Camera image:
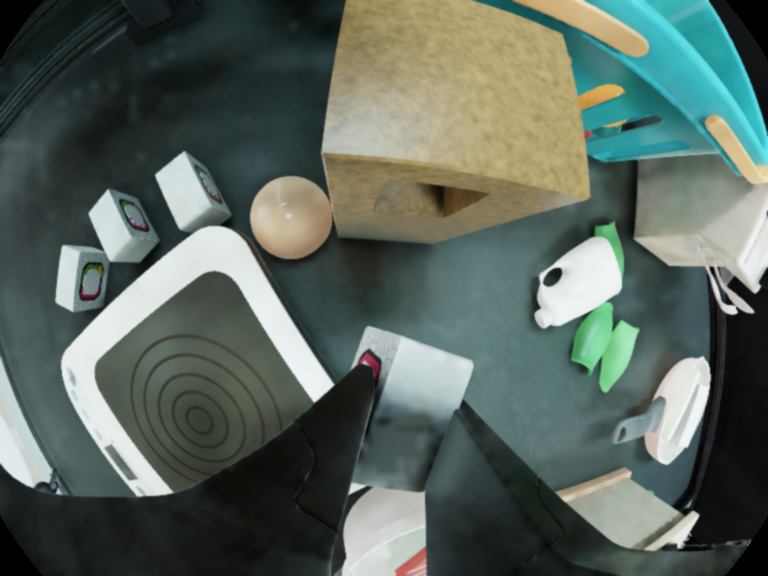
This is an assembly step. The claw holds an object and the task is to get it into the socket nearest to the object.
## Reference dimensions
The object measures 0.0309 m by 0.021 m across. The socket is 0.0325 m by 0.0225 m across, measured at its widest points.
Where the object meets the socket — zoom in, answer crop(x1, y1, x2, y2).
crop(180, 100, 650, 570)
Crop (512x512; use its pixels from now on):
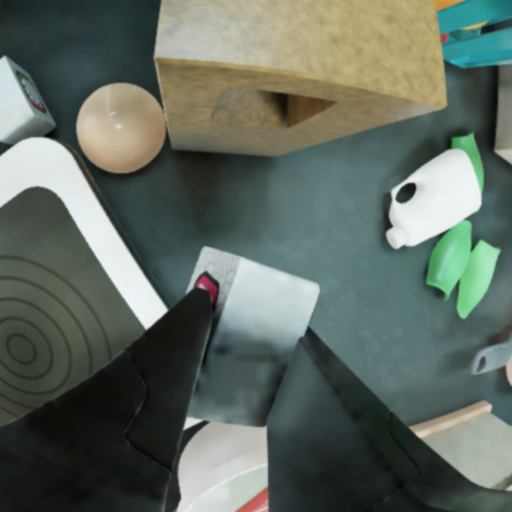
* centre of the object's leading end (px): (256, 263)
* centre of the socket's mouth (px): (263, 112)
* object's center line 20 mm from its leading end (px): (228, 338)
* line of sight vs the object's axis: 89 degrees
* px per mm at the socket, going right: 4.4
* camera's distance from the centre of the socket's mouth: 7.7 cm
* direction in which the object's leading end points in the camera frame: [0.34, -0.93, 0.14]

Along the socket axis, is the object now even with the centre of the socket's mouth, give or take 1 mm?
no
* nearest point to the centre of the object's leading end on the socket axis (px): (254, 268)
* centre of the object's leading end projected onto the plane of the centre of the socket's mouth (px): (264, 117)

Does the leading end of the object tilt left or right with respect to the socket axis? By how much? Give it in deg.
15 degrees right

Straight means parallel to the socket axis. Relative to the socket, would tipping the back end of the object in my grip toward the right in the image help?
Yes

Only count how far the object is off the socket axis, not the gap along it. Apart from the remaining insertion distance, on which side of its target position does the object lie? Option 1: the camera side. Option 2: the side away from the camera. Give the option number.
2

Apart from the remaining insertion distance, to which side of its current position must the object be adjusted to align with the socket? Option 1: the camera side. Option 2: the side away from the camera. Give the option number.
1

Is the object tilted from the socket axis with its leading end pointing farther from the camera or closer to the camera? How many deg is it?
13 degrees farther

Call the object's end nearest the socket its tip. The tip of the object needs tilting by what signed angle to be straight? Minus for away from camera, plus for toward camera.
+13°

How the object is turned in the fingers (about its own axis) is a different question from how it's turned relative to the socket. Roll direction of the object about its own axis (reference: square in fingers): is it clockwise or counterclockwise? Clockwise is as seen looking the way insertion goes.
clockwise

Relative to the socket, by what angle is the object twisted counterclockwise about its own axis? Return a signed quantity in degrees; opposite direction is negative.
-9

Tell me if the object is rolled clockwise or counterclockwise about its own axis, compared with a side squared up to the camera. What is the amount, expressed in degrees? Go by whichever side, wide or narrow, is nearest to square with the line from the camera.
24 degrees clockwise
